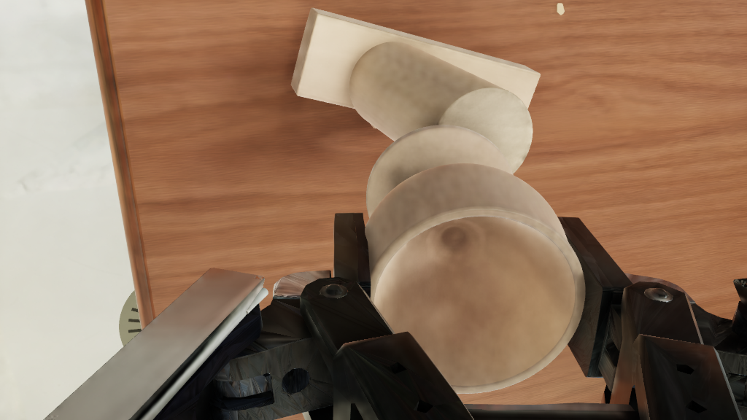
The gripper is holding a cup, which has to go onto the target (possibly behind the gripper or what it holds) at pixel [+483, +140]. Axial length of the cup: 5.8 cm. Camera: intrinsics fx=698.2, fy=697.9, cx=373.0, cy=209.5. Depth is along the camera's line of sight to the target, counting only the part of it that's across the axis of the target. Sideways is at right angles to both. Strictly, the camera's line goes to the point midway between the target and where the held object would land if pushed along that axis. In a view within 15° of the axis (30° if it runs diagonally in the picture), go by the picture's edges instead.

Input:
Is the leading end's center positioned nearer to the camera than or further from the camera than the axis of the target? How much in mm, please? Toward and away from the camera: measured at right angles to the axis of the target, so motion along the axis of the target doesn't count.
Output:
3.0 mm nearer

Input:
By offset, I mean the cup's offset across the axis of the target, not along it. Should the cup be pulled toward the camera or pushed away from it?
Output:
pushed

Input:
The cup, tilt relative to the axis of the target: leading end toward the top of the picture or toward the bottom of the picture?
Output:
up

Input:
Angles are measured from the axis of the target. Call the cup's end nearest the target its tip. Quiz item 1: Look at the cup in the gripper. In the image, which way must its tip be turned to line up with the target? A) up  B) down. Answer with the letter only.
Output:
B

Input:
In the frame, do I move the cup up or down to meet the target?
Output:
up

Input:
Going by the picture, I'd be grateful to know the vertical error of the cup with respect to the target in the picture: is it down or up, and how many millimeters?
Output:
Down, 19.4 mm

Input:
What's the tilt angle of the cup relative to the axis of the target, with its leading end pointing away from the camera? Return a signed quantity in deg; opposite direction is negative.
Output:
8.4

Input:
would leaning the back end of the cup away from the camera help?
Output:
yes
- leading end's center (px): (439, 192)
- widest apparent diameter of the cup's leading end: 146 px
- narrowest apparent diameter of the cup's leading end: 131 px
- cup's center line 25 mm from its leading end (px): (451, 234)
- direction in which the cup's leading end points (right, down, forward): [-0.04, -0.44, 0.90]
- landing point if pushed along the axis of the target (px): (429, 182)
